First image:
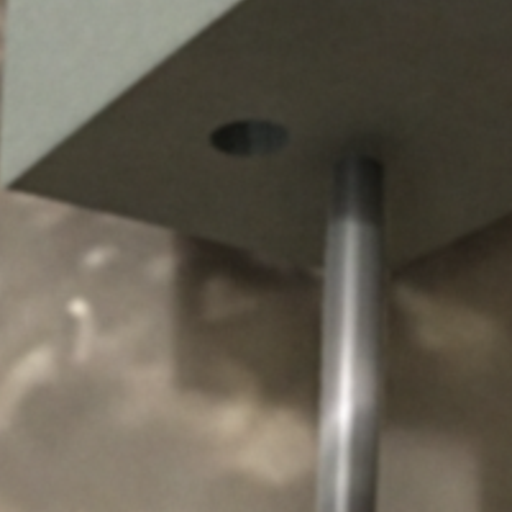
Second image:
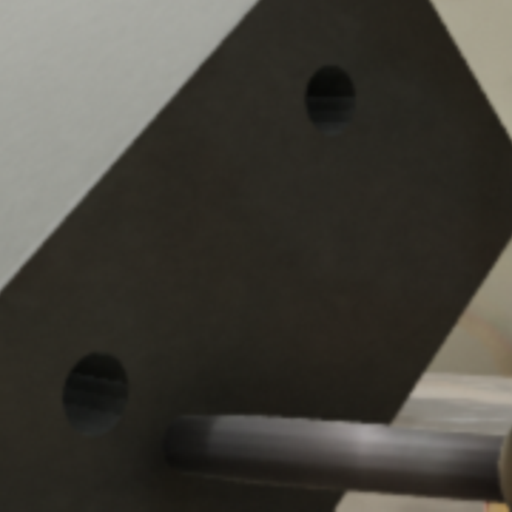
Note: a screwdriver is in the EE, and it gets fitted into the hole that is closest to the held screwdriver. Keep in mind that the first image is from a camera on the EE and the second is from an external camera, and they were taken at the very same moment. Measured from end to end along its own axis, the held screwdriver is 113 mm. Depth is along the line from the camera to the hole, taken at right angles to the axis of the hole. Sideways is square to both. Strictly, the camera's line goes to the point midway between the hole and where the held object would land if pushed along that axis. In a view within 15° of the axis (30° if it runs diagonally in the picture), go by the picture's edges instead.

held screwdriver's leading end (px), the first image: (358, 160)
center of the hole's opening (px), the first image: (250, 138)
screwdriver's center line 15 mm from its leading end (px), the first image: (355, 328)
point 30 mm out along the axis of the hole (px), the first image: (256, 509)
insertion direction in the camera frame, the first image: [-0.02, -0.98, 0.19]
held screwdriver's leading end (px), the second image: (178, 443)
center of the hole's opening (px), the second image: (96, 393)
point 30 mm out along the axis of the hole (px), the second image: (375, 454)
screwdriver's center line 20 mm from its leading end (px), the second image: (348, 456)
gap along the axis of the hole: 0.8 mm
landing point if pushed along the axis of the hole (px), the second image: (171, 441)
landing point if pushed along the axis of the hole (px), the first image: (358, 151)
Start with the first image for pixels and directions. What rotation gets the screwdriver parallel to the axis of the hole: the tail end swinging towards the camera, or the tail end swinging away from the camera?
away
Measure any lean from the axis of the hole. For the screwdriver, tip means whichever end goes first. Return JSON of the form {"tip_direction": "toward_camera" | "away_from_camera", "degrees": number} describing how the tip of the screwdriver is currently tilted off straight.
{"tip_direction": "away_from_camera", "degrees": 6}
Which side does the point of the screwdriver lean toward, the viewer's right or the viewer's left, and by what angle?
The viewer's right, 3°
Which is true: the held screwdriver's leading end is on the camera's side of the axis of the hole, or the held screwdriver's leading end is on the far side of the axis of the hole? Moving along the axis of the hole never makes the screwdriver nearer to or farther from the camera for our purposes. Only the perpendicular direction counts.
far side
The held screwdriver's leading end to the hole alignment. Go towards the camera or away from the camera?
towards
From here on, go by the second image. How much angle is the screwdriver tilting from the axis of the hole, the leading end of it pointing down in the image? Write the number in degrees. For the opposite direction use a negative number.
5
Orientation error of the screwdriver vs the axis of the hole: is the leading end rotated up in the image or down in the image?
down
